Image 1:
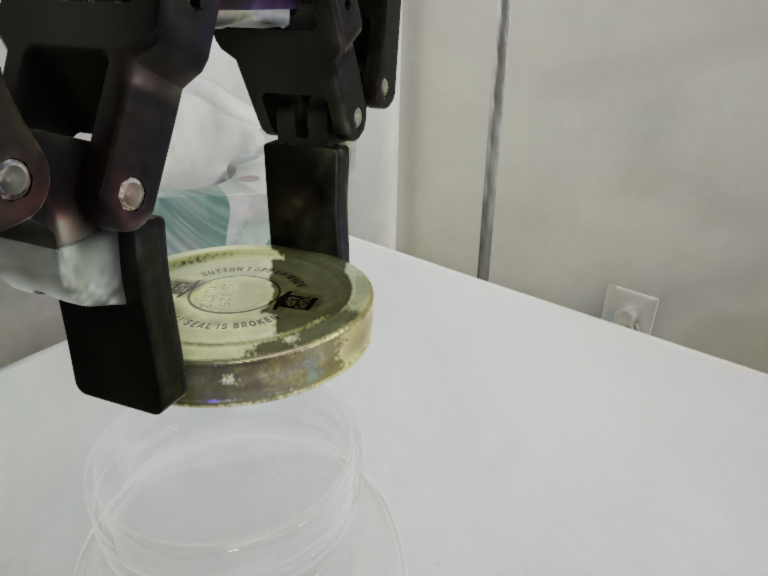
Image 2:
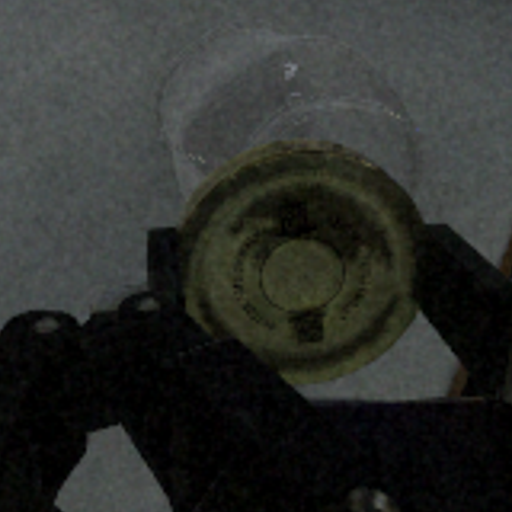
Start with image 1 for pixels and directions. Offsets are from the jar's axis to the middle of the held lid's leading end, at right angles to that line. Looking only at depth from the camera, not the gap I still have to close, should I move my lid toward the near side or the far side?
Toward the near side.

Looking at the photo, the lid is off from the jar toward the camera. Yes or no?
No

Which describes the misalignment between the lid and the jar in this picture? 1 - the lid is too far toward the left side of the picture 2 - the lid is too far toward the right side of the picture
2

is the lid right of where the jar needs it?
yes

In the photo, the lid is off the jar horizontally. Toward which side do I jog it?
The left side

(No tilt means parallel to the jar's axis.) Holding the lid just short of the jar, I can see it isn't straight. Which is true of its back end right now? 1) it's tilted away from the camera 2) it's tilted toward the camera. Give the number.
1
